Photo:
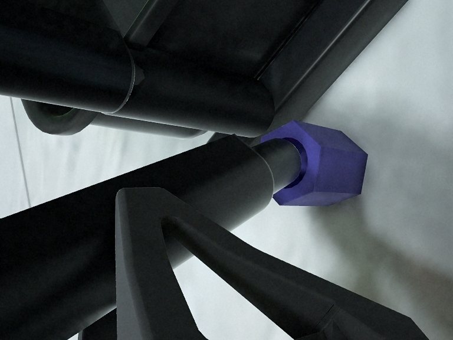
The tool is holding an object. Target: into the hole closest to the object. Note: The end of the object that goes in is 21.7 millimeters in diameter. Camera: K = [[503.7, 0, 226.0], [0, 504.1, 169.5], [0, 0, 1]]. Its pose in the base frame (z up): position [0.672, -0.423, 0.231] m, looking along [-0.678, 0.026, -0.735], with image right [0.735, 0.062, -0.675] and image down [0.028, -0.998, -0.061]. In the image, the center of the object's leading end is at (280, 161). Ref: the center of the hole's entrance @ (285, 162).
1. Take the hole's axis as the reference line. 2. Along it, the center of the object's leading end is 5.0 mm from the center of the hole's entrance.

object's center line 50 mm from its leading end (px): (220, 192)
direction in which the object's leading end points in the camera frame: [0.53, -0.25, 0.81]
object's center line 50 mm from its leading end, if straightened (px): (201, 151)
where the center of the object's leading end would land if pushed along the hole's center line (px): (287, 161)
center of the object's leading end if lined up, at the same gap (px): (279, 162)
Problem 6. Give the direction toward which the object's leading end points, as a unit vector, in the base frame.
[-0.17, 0.30, -0.94]
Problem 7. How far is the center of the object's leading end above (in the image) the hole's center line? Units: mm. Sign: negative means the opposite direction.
1
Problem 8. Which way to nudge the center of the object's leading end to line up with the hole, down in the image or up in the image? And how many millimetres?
down, 1 mm
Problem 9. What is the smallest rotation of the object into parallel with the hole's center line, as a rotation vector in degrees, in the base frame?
[-18, -10, 0]
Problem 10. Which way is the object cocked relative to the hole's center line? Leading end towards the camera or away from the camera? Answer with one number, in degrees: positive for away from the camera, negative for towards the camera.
12
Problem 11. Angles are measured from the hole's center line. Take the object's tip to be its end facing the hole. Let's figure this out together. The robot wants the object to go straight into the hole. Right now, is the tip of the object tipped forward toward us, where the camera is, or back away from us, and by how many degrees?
Back away from us, 12 degrees.
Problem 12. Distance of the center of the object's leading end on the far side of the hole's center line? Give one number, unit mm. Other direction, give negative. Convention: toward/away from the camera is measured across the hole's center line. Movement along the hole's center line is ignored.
0
